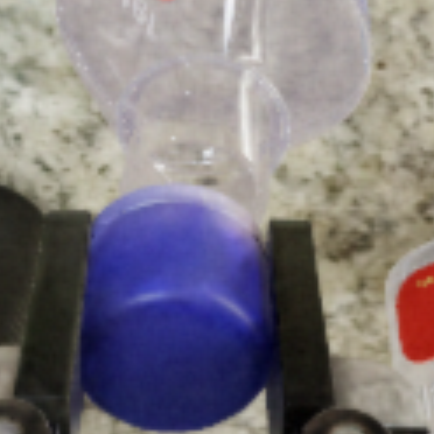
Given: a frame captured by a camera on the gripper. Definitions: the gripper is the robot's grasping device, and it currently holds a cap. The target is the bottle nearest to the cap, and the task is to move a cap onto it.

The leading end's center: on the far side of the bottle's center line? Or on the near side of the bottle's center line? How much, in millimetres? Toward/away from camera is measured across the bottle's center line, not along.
far side, 6.8 mm

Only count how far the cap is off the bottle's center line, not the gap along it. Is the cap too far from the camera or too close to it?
Too far from the camera, by 6.8 mm.

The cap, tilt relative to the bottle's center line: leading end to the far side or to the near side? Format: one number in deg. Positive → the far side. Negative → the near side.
2

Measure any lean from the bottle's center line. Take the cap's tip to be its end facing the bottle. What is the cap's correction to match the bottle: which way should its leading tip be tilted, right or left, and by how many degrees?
Right, 5 degrees

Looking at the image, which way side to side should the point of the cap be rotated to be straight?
Right
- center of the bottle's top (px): [193, 196]
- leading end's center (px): [174, 257]
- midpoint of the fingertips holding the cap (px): [173, 256]
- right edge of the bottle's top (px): [268, 206]
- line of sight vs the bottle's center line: 40°
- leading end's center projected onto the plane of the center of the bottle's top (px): [179, 225]
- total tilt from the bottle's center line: 5°
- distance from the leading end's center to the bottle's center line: 7.1 mm
